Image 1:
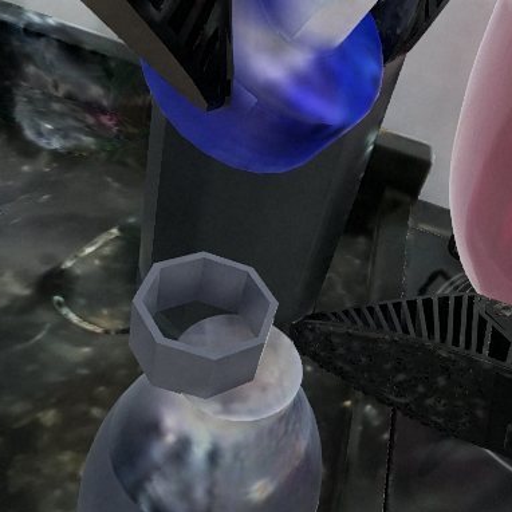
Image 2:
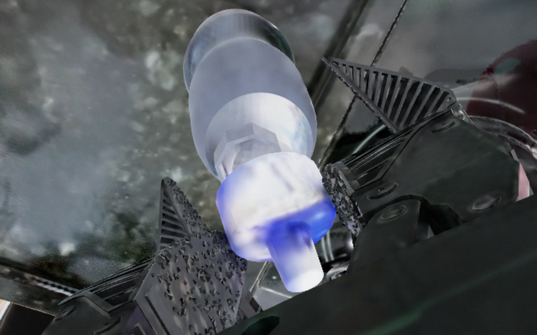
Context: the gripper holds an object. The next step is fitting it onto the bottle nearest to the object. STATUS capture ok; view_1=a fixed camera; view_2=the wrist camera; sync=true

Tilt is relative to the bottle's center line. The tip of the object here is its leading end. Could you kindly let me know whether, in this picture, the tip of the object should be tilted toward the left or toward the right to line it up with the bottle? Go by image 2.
The tip should be tilted toward the right.
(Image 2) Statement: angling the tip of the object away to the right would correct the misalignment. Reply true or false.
true
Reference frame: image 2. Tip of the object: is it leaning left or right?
Left.
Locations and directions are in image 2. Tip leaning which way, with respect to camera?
Toward the camera.
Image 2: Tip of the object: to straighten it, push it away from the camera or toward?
Away
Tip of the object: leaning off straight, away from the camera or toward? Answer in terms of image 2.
Toward
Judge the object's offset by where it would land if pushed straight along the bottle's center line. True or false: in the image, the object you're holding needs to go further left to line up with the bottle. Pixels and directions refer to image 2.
True
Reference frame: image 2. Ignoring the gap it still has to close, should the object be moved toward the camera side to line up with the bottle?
No
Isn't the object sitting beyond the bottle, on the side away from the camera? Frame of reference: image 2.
No
